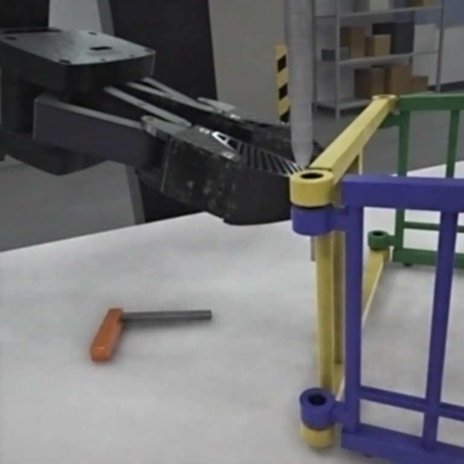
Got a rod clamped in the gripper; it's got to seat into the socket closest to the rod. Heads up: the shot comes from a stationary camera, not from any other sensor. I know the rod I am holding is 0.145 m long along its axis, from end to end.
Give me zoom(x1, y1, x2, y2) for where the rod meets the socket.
zoom(190, 20, 390, 220)
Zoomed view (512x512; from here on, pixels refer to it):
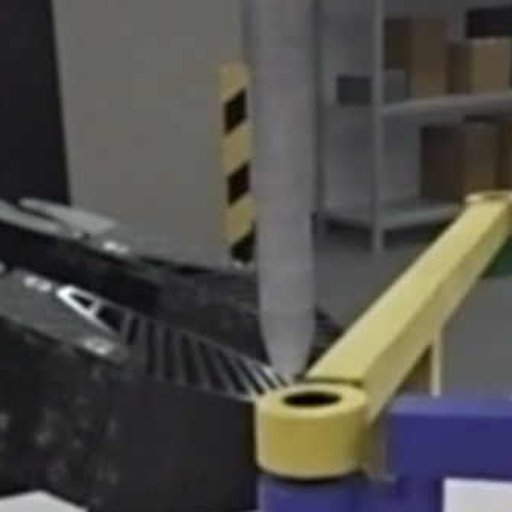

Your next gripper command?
Move the rod 2.6 mm right and 9.6 mm farther from the camera. Then slide it straight in.

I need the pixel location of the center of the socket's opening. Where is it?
(311, 399)

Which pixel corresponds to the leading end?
(289, 372)

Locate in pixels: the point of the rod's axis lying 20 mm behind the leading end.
(282, 195)

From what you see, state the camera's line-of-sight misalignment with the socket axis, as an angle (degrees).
73

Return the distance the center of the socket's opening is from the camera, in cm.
15.9 cm

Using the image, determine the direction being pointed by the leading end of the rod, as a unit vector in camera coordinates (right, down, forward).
[0.09, 0.93, 0.35]

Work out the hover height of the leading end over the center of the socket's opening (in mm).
6.2

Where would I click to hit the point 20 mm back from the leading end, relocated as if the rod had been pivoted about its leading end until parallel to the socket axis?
(284, 195)

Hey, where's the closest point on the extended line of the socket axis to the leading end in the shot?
(310, 350)

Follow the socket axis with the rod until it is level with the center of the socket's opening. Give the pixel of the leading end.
(291, 423)

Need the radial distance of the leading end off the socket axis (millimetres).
10.0
